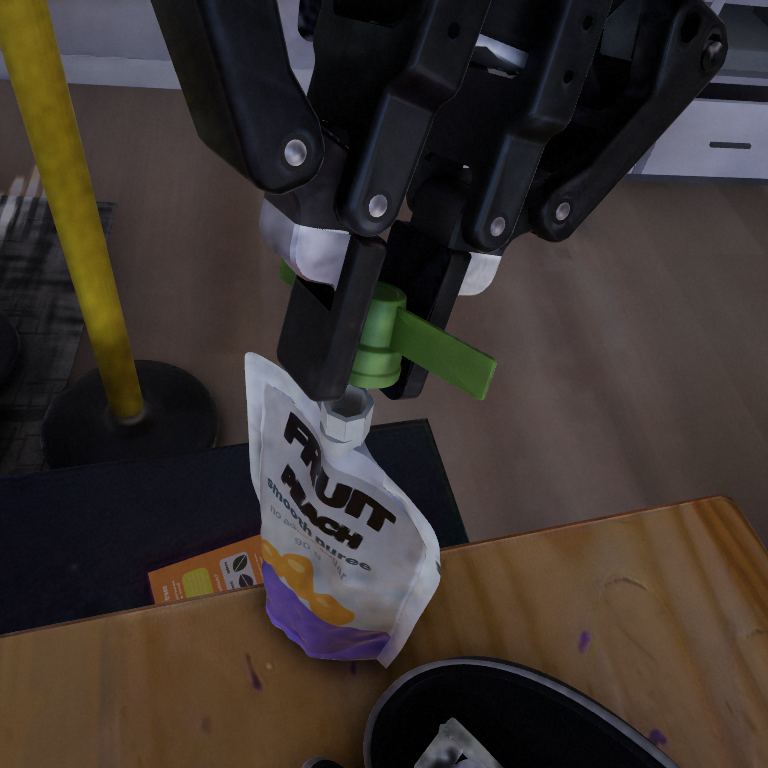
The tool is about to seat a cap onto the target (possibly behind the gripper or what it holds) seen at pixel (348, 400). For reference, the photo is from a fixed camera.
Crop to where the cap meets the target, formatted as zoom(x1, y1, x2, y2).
zoom(280, 250, 490, 460)
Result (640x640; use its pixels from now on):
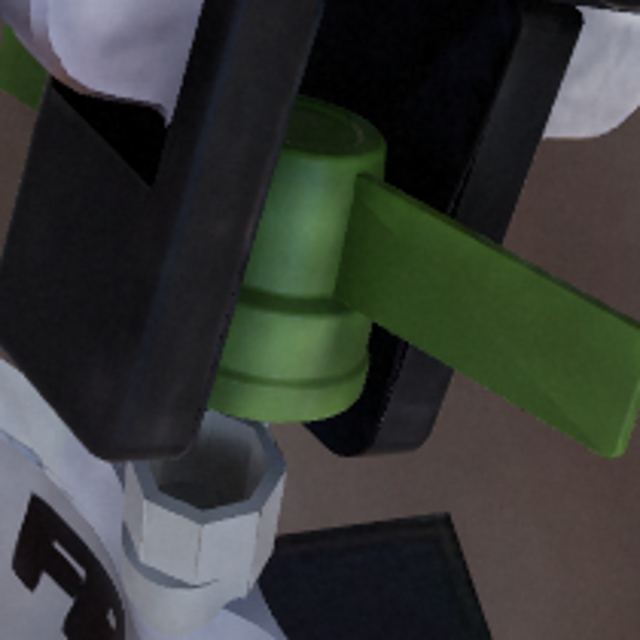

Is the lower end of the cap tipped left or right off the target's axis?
Left

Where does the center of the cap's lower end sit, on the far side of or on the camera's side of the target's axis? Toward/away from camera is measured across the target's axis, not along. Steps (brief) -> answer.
Lower end at [245, 366], target at [207, 458]
Gap along the axis ≈ 9.2 mm
Pushed straight on, it lands at [234, 439]
Its miss has a component of 23.2 px away from the camera
Scale that way ≈ 10.09 px/mm
Offset = 23.2 / 10.09 = 2.3 mm
So: Far side

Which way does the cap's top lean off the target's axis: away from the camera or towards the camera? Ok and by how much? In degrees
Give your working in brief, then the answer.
Lower end at [245, 366]
20 mm back along its center line: [298, 119]
If it were straight, that would be at [272, 181]
The difference has a component of 83.5 px away from the camera
At about 10.09 px/mm, that's 83.5 / 10.09 = 8.3 mm
Its top leans asin(8.3 / 20) = 25° that way, so its lower end points towards the camera
So: 25° away

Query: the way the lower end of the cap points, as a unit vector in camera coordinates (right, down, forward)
[-0.21, 0.87, 0.45]
